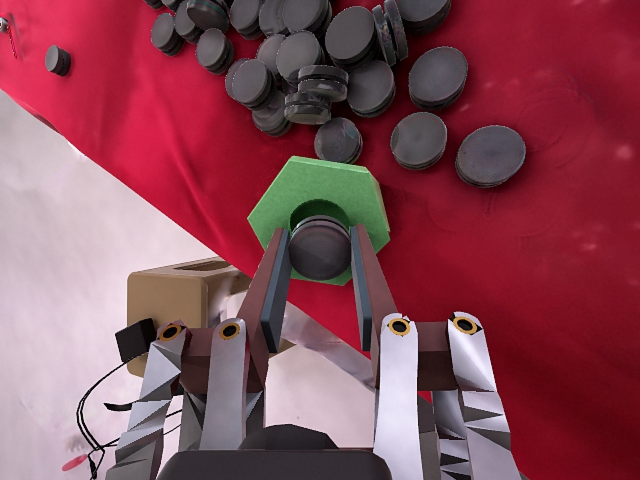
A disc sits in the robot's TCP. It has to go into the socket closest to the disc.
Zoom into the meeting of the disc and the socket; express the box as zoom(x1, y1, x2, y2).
zoom(260, 170, 390, 300)
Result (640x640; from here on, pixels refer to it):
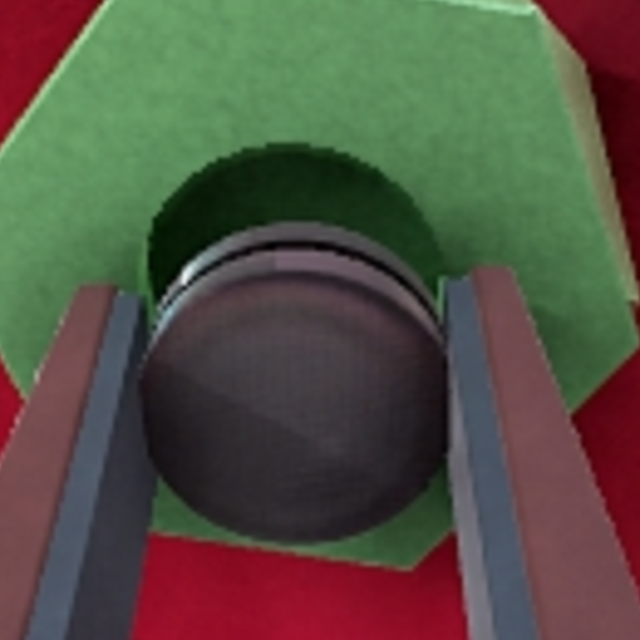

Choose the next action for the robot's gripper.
Shift the disc 1.7 mm to the left and 4.9 mm toward the viewer. Then slide it straight in.
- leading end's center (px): [299, 358]
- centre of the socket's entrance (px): [290, 293]
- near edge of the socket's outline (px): [306, 144]
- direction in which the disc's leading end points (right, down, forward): [0.03, -0.45, 0.89]
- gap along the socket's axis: 6.8 mm
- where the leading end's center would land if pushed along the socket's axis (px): [301, 333]
